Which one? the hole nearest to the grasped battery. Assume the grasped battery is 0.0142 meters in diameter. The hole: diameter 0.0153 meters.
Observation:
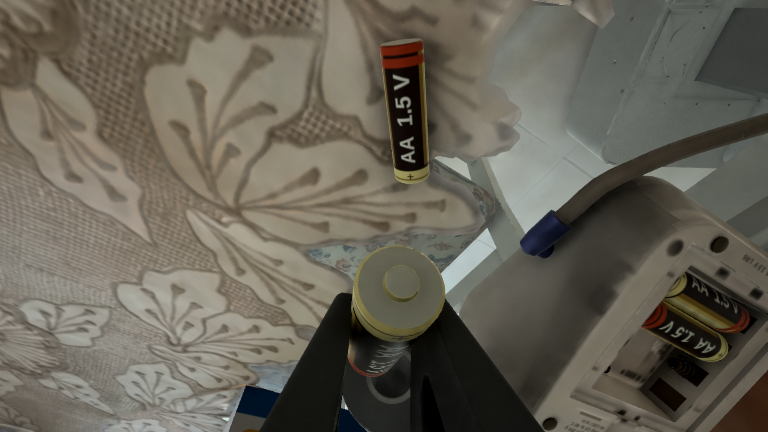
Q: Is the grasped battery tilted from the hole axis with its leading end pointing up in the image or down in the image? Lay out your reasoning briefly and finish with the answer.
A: Leading end at (371, 349)
50 mm back along its center line: (402, 281)
If it were straight, that would be at (352, 258)
The difference has a component of 21.3 px down in the image
At about 5.9 px/mm, that's 21.3 / 5.9 = 3.6 mm
Its back end leans asin(3.6 / 50) = 4° that way, so its leading end points up in the image
=> Up
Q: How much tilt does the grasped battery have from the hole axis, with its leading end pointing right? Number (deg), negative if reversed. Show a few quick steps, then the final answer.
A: Leading end at (371, 349)
50 mm back along its center line: (402, 281)
If it were straight, that would be at (352, 258)
The difference has a component of 49.8 px right
At about 6.61 px/mm, that's 49.8 / 6.61 = 7.5 mm
Its back end leans asin(7.5 / 50) = 9° that way, so its leading end points left
=> -9
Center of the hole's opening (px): (392, 373)
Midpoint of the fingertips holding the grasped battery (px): (384, 310)
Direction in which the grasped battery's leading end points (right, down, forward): [-0.12, 0.56, 0.82]
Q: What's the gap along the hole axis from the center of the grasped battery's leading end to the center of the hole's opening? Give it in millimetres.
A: Can't tell exactly when looking along the axis: about 20 to 33 mm. A side view would help.
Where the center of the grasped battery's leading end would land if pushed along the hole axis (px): (376, 372)
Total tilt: 10°
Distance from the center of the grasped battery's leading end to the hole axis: 5.5 mm
